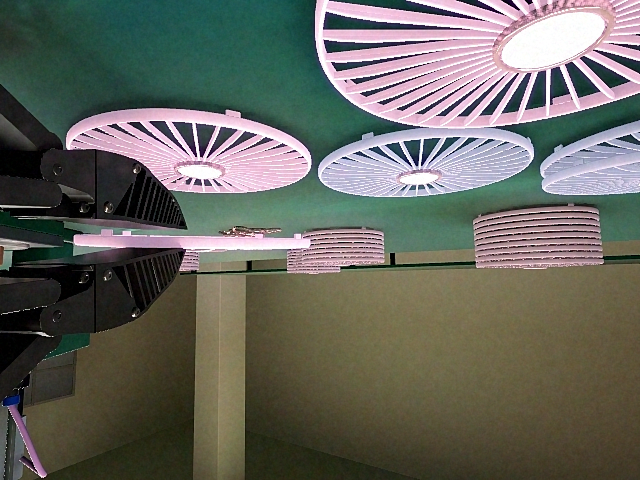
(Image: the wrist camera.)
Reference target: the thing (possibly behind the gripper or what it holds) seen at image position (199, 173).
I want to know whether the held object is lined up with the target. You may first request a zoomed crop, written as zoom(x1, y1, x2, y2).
zoom(40, 60, 310, 330)
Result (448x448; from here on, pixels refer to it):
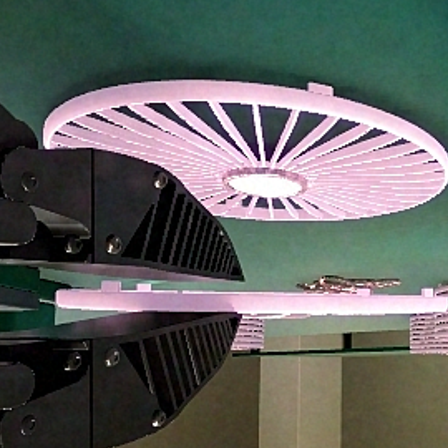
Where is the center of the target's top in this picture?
(265, 188)
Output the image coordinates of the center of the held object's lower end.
(270, 285)
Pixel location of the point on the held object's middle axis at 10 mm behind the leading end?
(269, 311)
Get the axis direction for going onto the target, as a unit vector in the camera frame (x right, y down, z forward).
[-0.02, -0.99, 0.11]
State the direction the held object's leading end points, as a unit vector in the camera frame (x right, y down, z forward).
[0.02, -1.00, -0.01]
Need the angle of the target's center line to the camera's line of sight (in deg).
74
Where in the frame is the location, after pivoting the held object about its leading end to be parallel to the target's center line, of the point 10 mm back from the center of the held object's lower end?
(269, 310)
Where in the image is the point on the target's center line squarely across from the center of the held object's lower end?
(263, 281)
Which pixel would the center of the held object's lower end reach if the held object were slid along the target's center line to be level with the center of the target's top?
(271, 196)
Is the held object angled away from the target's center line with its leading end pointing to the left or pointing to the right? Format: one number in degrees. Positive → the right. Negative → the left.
0
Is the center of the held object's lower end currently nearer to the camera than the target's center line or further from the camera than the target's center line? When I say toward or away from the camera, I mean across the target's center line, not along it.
further
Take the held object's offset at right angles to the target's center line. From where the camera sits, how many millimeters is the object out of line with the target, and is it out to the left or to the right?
3 mm, to the right
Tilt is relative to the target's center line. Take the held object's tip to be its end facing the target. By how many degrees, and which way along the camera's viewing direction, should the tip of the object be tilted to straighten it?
7° away from the camera
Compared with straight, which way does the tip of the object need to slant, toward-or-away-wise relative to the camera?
Away from the camera
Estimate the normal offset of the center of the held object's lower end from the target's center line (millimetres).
12
